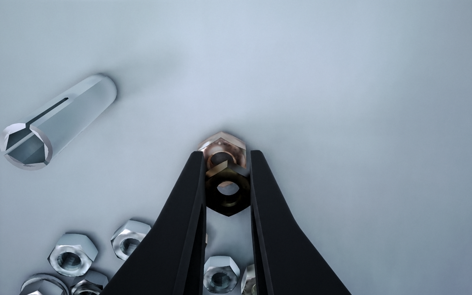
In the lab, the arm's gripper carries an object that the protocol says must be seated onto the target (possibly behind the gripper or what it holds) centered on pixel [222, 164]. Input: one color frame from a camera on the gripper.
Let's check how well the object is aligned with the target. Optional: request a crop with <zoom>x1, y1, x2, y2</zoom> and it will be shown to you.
<zoom>140, 120, 280, 260</zoom>
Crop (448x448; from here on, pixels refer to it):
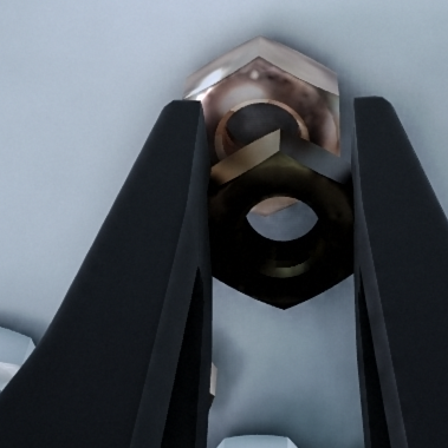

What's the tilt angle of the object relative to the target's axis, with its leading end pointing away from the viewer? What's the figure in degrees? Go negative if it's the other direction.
+4

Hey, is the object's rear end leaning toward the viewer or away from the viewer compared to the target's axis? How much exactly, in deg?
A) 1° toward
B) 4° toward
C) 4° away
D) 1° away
B

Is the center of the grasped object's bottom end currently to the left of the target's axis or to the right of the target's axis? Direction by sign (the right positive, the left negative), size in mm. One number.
+2

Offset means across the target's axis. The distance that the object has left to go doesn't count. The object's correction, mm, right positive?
-2 mm

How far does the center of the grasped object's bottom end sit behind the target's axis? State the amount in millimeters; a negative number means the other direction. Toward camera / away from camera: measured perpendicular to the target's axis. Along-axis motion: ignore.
+6
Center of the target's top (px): (262, 142)
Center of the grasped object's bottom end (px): (282, 204)
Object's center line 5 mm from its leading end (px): (282, 225)
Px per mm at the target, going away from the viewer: 8.9
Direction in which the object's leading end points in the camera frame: [-0.01, -0.33, 0.94]
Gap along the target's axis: 3 mm
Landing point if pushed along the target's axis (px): (282, 191)
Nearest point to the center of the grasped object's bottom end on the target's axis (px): (262, 154)
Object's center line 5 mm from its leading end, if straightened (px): (282, 228)
